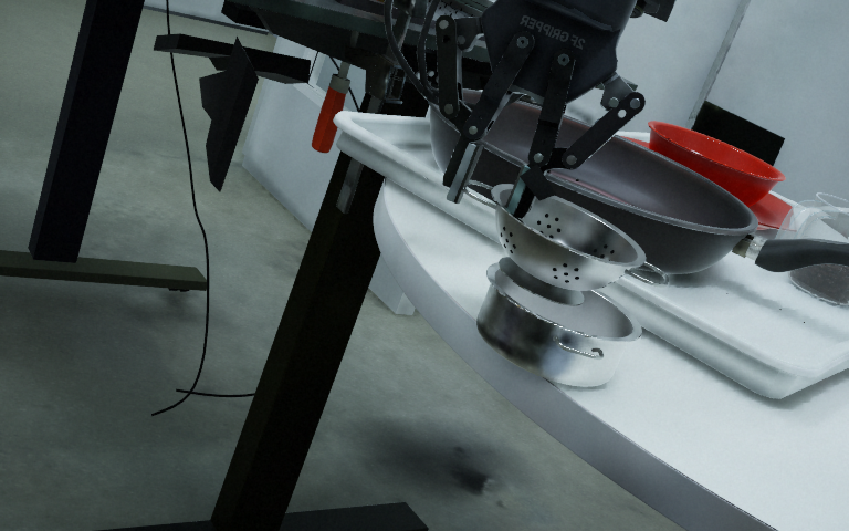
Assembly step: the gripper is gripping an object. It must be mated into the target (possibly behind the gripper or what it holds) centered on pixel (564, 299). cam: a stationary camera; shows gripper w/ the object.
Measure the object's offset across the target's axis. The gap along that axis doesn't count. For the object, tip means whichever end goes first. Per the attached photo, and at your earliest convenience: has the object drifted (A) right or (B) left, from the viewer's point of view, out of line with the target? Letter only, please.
B
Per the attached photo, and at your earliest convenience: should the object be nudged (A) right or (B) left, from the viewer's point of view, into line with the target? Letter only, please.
A
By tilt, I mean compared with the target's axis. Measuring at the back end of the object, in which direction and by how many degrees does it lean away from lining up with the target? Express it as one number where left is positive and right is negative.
-3.1°
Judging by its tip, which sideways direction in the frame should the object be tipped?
Right
